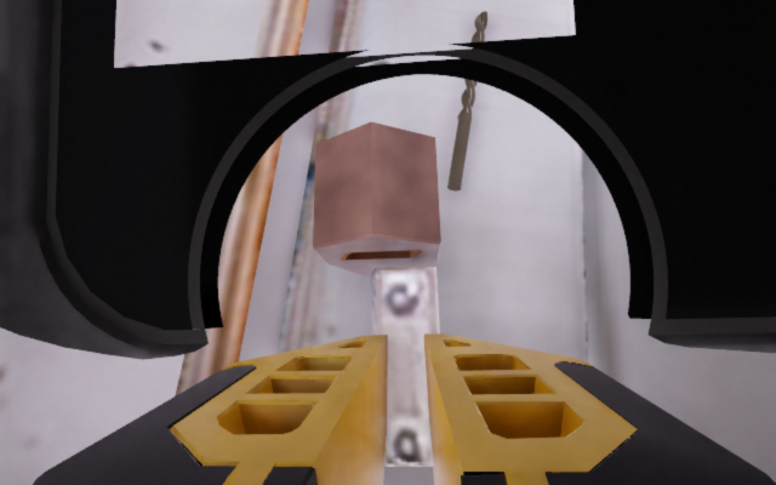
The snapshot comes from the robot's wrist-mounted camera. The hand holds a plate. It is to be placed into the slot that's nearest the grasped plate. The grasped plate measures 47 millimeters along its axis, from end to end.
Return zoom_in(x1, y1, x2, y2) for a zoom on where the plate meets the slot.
zoom_in(180, 95, 570, 485)
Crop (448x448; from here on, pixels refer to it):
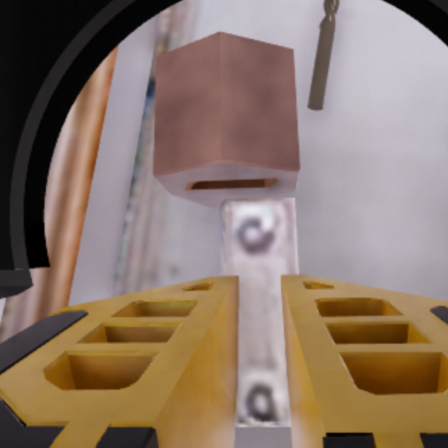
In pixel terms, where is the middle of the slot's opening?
(229, 184)
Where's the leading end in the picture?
(256, 198)
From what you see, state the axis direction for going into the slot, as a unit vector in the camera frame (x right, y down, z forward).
[-0.02, -0.96, 0.27]
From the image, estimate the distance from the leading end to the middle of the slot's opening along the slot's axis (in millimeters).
3 mm
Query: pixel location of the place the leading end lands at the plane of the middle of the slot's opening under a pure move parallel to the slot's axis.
(255, 184)
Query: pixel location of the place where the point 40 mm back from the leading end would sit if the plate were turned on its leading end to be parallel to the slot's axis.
(261, 400)
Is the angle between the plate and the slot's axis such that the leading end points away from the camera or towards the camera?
Towards
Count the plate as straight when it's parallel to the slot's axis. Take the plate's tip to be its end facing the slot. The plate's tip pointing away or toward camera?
toward
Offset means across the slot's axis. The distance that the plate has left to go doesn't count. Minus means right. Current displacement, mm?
-6 mm
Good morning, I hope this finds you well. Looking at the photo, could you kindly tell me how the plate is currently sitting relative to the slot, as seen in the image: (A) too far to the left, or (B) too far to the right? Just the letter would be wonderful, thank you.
B
